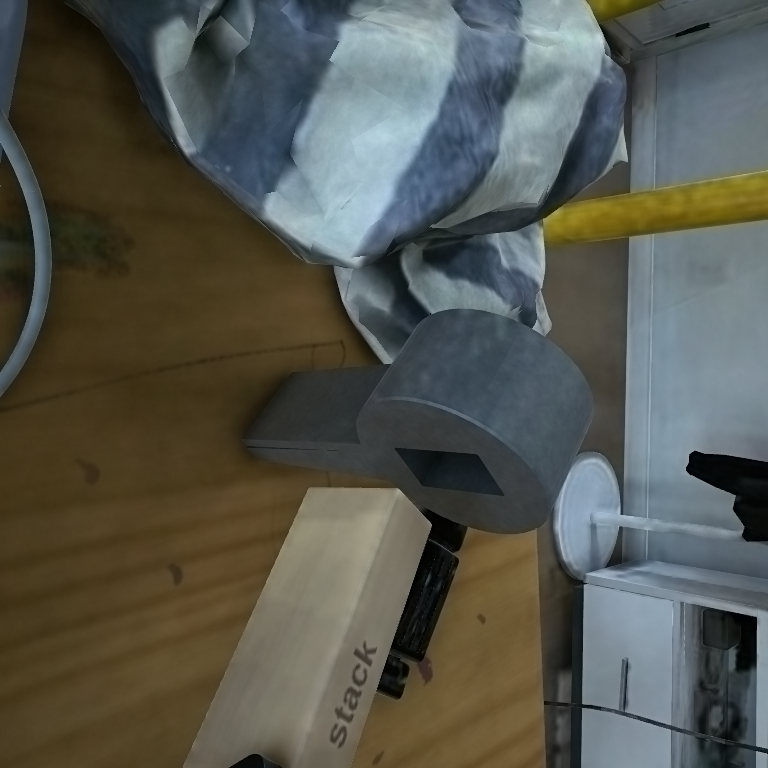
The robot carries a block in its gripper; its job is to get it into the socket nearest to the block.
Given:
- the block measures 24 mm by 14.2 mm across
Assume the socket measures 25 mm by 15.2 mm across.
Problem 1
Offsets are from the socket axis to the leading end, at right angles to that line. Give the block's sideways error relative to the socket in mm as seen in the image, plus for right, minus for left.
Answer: -11.3 mm
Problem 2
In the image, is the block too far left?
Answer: Yes
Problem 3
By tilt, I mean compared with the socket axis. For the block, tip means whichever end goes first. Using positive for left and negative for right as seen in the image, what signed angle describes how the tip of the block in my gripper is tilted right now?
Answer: 9°
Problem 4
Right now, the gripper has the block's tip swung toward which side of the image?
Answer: Left
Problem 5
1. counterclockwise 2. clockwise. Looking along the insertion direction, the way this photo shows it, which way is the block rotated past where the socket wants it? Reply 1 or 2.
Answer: 2
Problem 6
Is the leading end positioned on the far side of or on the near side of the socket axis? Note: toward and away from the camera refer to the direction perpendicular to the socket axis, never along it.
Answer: Near side
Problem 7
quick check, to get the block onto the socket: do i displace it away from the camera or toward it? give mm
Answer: away from the camera, 12.8 mm
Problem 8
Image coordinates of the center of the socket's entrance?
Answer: [448, 471]
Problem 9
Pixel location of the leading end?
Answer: [369, 504]
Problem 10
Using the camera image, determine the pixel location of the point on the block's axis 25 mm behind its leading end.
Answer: [324, 618]
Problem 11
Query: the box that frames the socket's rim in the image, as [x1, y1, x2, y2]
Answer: [393, 447, 505, 496]
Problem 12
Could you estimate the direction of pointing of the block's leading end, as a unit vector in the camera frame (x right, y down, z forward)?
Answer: [0.33, -0.78, 0.53]
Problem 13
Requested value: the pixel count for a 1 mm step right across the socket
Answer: 4.3
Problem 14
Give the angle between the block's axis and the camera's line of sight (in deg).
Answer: 67 deg
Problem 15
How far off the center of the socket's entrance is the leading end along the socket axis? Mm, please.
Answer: 22.5 mm
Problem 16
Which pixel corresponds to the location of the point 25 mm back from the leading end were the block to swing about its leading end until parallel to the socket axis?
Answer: [306, 609]
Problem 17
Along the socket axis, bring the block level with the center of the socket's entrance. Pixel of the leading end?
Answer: [418, 423]
